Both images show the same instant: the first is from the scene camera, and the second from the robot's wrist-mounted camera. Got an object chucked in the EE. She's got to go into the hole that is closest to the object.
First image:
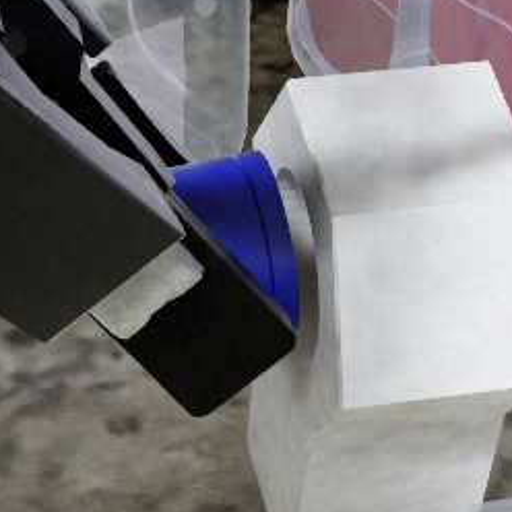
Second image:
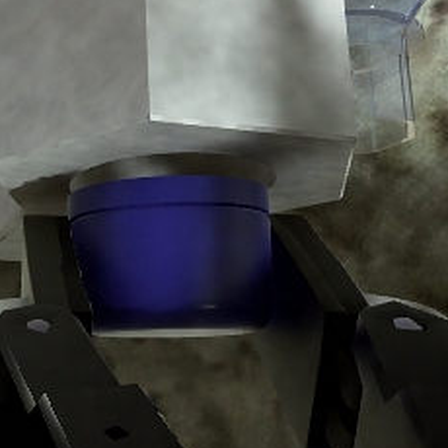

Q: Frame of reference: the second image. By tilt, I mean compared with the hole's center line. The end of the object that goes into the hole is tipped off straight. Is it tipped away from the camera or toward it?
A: toward
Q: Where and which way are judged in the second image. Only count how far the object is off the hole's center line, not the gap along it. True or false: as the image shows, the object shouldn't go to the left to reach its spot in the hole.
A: True
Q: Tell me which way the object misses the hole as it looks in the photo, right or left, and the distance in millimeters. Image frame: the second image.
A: Left, 0.9 millimeters
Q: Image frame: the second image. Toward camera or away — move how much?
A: 4.3 mm away from the camera.
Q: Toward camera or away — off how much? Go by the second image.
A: 4.3 mm toward the camera.
